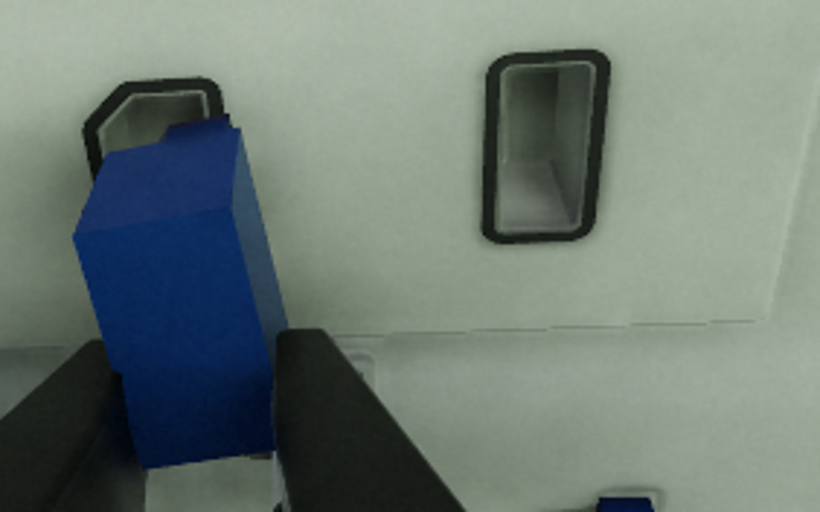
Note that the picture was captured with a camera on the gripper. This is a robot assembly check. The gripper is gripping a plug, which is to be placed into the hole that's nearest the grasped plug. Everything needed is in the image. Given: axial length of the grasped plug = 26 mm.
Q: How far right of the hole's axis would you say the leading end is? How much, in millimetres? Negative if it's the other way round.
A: 4.6

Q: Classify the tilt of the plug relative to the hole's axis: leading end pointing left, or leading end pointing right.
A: Right
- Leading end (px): (208, 198)
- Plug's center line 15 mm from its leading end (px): (196, 272)
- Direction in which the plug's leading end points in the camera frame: [0.08, -0.30, 0.95]
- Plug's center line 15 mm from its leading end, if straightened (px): (200, 309)
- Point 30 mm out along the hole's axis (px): (132, 418)
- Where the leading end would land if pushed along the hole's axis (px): (209, 181)

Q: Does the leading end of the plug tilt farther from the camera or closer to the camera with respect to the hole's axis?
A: Farther

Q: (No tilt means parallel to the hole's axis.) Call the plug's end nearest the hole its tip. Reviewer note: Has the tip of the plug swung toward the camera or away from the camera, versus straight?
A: The tip has swung 15° away from the camera.
